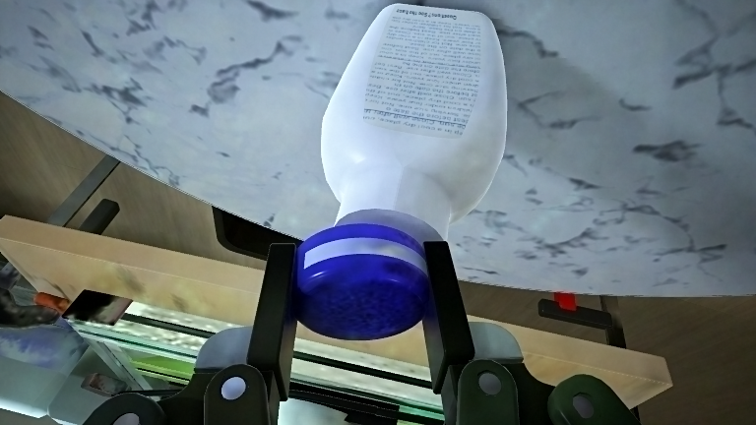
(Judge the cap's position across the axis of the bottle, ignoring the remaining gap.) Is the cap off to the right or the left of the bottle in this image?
The left
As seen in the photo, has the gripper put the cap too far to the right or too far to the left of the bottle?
It has put it too far to the left.
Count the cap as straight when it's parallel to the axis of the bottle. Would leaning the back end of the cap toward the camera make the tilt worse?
Yes
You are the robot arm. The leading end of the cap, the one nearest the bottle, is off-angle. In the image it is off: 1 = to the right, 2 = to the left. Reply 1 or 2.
2
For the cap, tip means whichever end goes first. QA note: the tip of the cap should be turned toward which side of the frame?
Right
